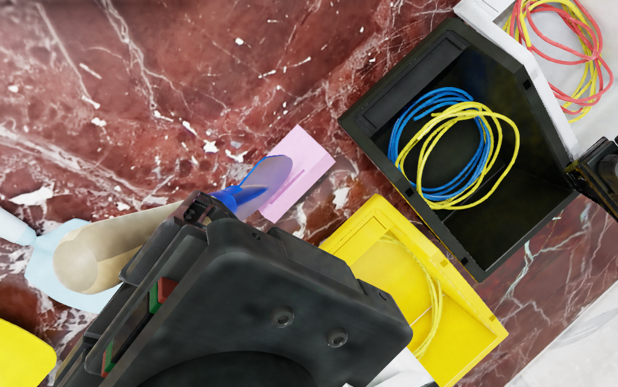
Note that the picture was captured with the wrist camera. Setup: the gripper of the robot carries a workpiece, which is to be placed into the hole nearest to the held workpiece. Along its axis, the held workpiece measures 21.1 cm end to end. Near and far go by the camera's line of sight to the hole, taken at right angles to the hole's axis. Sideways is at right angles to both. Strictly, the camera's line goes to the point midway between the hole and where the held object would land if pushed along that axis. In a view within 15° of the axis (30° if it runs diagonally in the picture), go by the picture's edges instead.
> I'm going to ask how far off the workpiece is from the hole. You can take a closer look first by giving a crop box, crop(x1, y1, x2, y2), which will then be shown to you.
crop(170, 40, 360, 230)
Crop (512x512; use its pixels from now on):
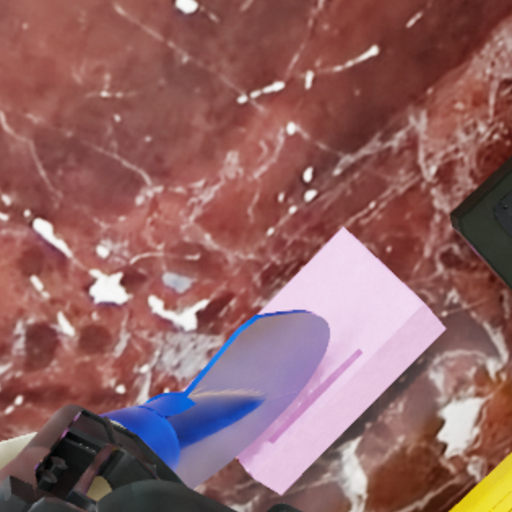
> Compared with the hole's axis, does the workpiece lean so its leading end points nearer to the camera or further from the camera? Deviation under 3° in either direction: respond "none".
Further
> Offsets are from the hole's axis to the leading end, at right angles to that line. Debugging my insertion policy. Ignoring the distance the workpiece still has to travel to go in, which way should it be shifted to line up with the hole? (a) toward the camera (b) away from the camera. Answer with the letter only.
b
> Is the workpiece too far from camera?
No
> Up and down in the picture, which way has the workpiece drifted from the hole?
Down
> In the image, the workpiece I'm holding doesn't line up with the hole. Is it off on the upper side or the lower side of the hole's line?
lower
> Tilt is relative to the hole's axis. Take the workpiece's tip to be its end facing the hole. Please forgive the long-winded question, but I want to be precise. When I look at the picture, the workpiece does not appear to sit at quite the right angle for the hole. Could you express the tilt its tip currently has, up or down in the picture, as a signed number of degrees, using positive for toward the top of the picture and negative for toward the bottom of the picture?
+15°
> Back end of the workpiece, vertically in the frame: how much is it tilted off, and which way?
15°, down
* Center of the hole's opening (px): (314, 395)
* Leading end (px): (299, 390)
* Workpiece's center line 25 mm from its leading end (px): (268, 399)
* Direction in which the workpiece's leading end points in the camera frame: [0.25, -0.11, 0.96]
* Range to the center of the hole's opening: 34.6 cm
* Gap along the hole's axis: 9.9 mm
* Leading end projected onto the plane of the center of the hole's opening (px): (314, 402)
